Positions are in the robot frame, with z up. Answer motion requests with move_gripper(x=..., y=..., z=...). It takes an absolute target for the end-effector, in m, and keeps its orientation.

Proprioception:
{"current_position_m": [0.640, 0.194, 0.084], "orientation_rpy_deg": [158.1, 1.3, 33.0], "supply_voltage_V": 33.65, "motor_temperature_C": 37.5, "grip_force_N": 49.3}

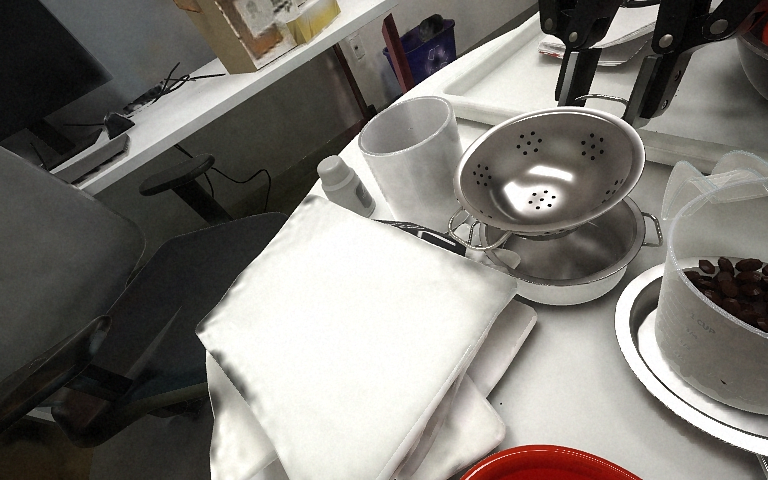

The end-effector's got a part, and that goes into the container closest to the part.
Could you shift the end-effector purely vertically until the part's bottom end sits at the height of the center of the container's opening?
move_gripper(x=0.640, y=0.194, z=0.069)
